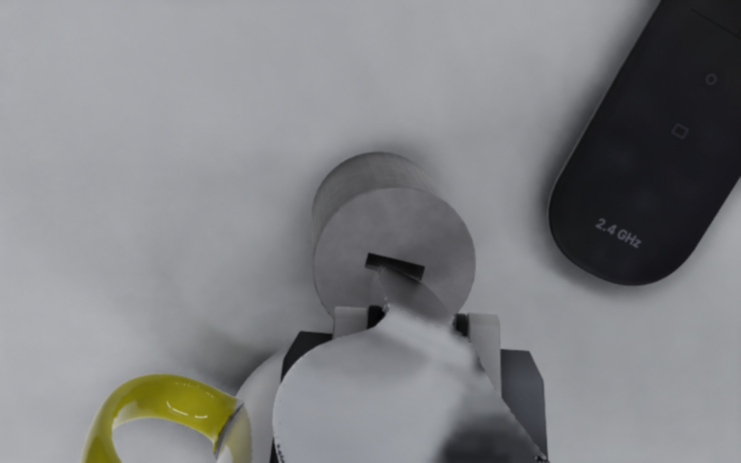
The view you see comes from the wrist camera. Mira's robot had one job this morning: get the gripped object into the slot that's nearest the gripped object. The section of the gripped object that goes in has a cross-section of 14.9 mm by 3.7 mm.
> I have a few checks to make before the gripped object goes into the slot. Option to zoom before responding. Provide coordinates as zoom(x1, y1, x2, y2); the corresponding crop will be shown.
zoom(260, 240, 460, 440)
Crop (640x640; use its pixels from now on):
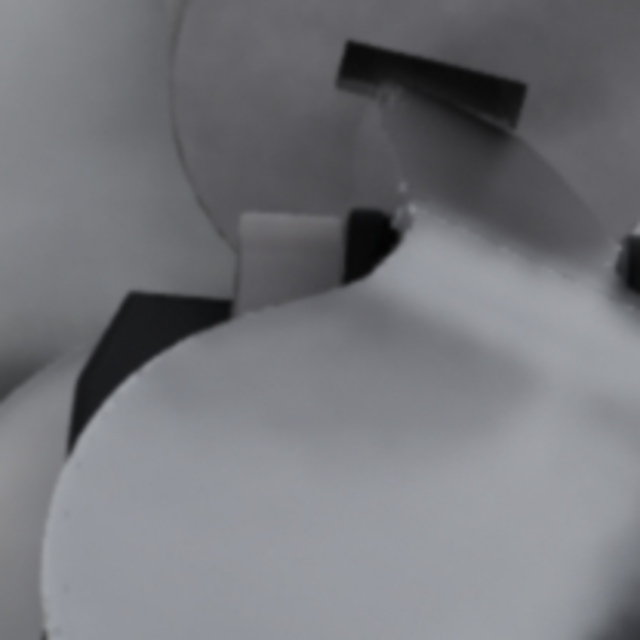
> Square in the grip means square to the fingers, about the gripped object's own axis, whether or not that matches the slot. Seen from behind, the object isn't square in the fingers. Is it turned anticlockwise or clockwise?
clockwise
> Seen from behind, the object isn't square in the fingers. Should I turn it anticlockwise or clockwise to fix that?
anticlockwise
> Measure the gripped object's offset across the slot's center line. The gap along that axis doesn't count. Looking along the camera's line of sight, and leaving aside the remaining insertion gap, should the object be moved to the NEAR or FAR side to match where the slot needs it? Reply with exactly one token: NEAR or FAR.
NEAR
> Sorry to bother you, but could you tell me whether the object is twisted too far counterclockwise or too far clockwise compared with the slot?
Clockwise
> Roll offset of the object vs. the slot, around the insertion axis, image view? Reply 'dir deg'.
cw 10
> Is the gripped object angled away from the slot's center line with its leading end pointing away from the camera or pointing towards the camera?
Away
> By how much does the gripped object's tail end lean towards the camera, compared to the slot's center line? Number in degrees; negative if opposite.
14
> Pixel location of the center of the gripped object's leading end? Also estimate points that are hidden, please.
(446, 124)
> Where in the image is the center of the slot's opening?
(431, 86)
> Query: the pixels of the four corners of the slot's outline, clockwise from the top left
(347, 39), (528, 84), (514, 133), (333, 89)
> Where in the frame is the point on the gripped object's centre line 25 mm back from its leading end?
(454, 146)
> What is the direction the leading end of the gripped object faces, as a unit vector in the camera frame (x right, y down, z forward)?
[0.01, -0.01, 1.00]
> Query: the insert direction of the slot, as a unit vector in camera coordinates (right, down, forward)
[-0.07, -0.24, 0.97]
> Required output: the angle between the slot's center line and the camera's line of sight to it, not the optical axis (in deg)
17
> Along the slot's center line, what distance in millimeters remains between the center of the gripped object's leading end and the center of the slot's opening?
1.3 mm
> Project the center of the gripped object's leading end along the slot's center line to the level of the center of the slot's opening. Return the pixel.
(444, 119)
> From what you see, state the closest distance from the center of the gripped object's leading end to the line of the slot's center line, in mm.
3.0
